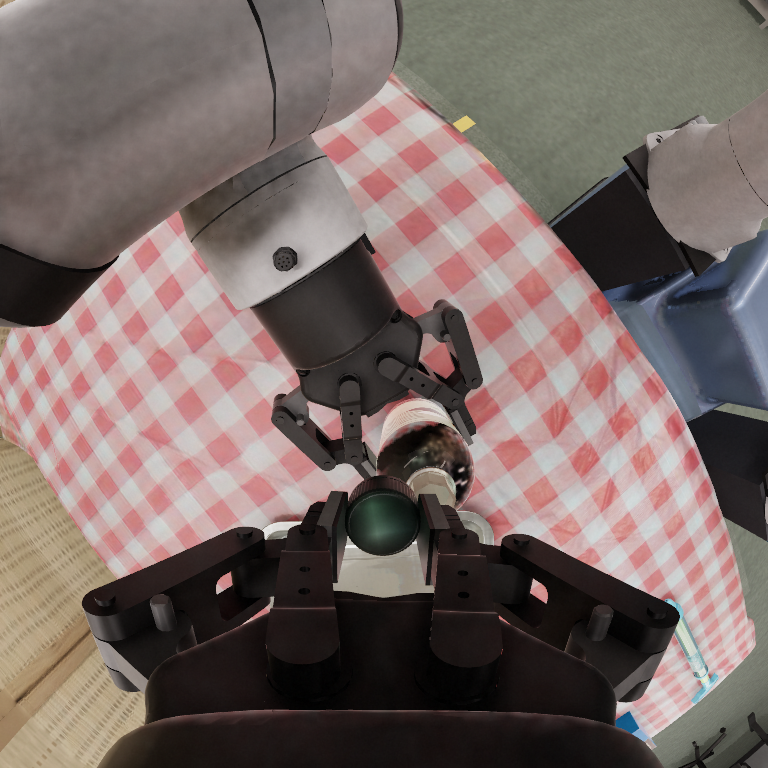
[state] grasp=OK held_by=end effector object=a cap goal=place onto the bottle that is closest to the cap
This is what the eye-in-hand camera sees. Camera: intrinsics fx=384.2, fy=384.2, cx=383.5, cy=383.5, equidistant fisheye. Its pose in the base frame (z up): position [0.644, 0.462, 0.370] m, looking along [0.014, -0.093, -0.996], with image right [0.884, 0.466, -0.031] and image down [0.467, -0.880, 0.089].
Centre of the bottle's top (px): [432, 503]
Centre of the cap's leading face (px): [382, 507]
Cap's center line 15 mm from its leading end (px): [382, 522]
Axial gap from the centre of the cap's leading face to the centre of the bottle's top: 33.1 mm
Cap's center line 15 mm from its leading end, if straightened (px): [381, 522]
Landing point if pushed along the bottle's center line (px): [385, 481]

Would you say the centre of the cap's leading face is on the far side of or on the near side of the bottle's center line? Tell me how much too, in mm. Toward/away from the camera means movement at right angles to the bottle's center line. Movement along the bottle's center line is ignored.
Near side, 14.1 mm

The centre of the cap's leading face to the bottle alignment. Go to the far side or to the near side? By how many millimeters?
Far side, 14.1 mm

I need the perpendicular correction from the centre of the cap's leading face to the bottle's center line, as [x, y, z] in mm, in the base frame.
[27.1, 1.0, 0.0]

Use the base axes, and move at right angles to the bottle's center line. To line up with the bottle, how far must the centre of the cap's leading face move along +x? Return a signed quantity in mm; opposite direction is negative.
27.1

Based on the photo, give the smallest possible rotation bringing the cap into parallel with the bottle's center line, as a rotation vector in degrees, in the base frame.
[1, -1, 0]

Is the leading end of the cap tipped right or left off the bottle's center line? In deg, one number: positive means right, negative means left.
-1.8

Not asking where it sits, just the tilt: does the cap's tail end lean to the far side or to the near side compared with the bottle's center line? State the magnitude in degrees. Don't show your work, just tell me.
Near side, 0.3°

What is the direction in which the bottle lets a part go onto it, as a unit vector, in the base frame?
[0.00, 0.00, -1.00]
